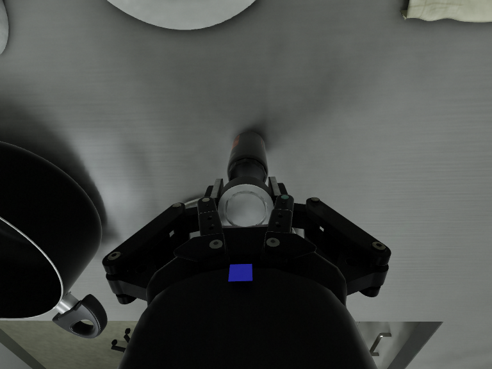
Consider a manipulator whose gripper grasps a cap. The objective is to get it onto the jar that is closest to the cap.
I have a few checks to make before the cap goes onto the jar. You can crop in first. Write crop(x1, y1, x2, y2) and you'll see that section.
crop(180, 120, 300, 240)
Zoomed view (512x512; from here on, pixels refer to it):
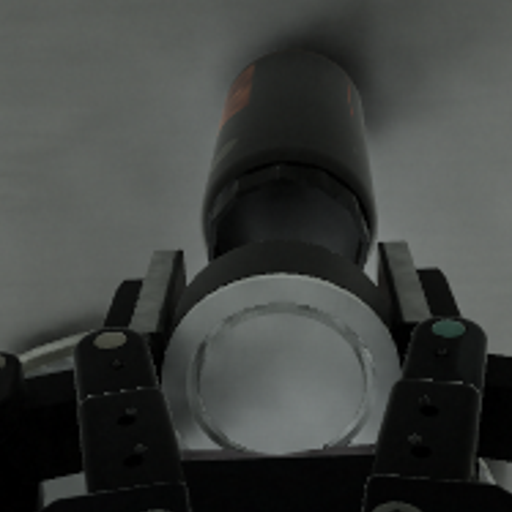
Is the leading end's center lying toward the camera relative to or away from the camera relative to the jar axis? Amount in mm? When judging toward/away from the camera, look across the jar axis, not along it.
0.2 mm away
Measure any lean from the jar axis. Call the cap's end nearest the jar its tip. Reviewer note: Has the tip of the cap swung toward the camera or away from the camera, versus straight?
The tip has swung 7° away from the camera.
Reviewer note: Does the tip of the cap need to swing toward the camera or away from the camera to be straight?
The tip needs to swing 7° toward the camera.
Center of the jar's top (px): [287, 250]
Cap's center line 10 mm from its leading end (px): [281, 367]
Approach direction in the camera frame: [0.02, -0.51, 0.86]
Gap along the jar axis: 34.0 mm
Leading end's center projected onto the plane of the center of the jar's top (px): [285, 251]
